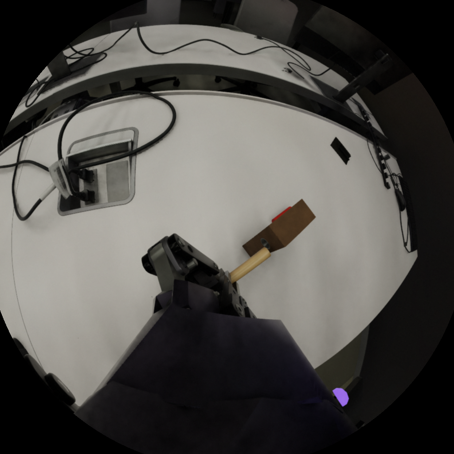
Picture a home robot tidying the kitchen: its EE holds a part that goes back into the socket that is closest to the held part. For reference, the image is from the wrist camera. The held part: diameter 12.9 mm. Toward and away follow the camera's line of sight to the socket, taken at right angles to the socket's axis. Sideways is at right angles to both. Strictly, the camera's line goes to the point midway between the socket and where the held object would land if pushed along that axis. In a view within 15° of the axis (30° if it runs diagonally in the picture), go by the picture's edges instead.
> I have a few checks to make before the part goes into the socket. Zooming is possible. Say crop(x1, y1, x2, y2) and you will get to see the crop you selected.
crop(200, 210, 300, 310)
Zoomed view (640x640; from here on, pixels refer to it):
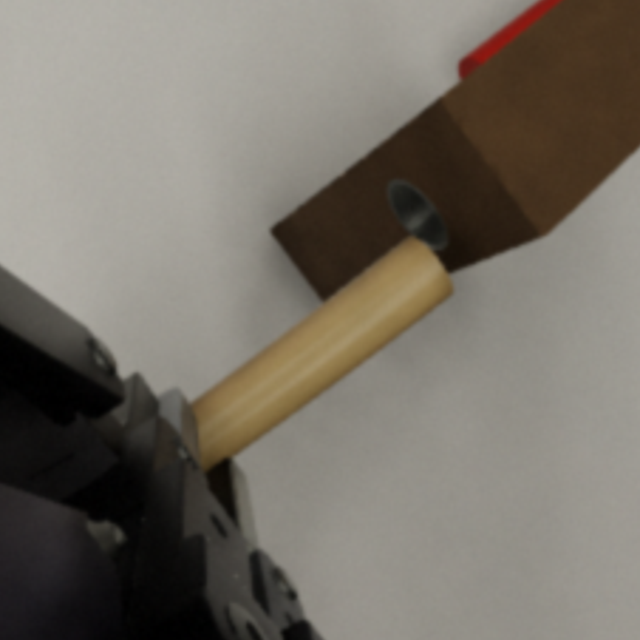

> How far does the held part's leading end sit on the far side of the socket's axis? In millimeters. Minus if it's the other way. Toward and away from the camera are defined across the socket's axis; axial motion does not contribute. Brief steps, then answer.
Leading end at (430, 265), socket at (417, 215)
Gap along the axis ≈ 4.9 mm
Pushed straight in, it lands at (449, 249)
Its miss has a component of 3.0 px toward the camera
Scale that way ≈ 2.37 px/mm
Offset = 3.0 / 2.37 = 1.3 mm
=> -1.3

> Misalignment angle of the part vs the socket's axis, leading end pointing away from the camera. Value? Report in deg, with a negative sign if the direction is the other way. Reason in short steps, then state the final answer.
Leading end at (430, 265)
30 mm back along its center line: (295, 369)
If it were straight, that would be at (302, 371)
The difference has a component of 6.2 px away from the camera
At about 1.53 px/mm, that's 6.2 / 1.53 = 4.1 mm
Its back end leans asin(4.1 / 30) = 8° that way, so its leading end points toward the camera
=> -8
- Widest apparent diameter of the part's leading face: 73 px
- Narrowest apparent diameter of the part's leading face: 20 px
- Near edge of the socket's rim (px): (429, 204)
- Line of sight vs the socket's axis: 65°
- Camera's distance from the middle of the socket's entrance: 19.3 cm
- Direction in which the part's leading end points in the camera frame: [0.81, -0.56, 0.17]
